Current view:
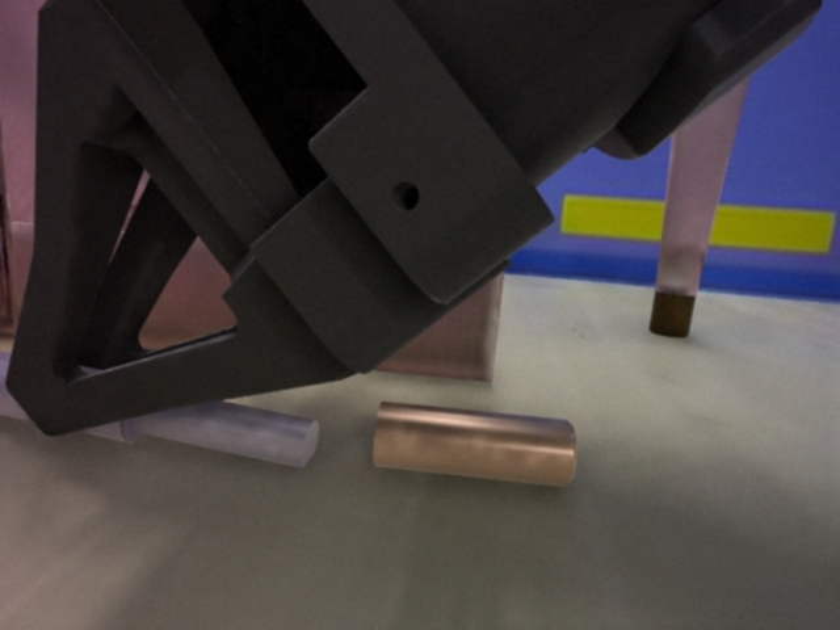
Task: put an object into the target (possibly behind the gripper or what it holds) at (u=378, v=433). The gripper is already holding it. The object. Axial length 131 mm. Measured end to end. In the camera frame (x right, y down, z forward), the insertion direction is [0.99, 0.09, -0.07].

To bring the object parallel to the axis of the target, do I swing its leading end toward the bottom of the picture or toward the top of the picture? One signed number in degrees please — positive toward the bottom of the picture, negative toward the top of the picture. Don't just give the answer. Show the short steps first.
Leading end at (310, 444)
30 mm back along its center line: (176, 416)
If it were straight, that would be at (170, 429)
The difference has a component of 13.4 px toward the top of the picture
At about 4.9 px/mm, that's 13.4 / 4.9 = 2.7 mm
Its tail end leans asin(2.7 / 30) = 5° that way, so its leading end points toward the bottom of the picture
Final answer: -5
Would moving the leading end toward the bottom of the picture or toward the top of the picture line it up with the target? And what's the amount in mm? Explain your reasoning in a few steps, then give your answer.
Leading end at (310, 444), target at (378, 433)
Gap along the axis ≈ 13.8 mm
Pushed straight in, it lands at (376, 451)
Its miss has a component of 18.3 px toward the bottom of the picture
Scale that way ≈ 5.01 px/mm
Offset = 18.3 / 5.01 = 3.7 mm
Final answer: up, 3.7 mm
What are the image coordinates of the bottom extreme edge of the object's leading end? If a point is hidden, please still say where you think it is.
(304, 469)
